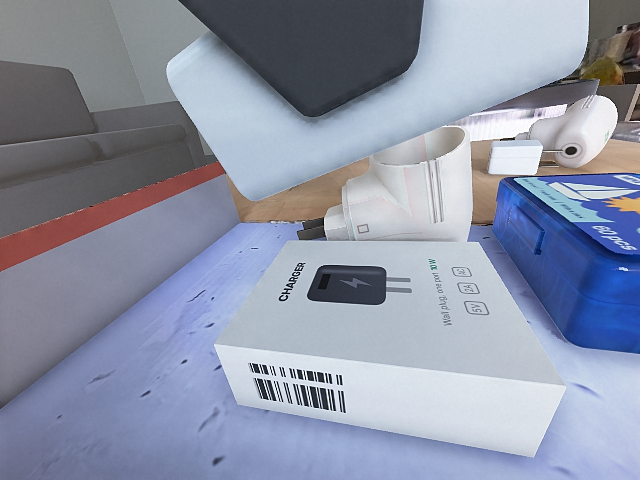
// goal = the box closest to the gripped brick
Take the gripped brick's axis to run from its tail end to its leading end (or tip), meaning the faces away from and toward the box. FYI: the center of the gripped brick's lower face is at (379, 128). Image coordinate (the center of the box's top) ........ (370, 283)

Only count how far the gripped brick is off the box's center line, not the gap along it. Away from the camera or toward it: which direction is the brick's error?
Toward the camera.
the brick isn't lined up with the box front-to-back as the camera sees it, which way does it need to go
back, away from the camera
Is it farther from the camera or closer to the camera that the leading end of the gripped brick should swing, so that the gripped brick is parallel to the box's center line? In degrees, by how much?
7° closer
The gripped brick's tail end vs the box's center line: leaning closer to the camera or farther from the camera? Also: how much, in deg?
7° closer
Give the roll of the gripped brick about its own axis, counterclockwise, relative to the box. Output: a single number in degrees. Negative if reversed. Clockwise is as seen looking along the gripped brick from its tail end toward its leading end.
1
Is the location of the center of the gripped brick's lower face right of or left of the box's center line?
Right
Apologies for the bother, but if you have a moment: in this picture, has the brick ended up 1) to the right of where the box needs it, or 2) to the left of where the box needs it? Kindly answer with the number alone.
1
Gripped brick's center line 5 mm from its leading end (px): (371, 103)
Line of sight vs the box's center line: 54°
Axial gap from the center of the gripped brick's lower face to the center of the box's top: 43.7 mm
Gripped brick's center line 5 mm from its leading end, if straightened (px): (379, 100)
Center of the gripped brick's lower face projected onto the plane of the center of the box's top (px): (381, 298)
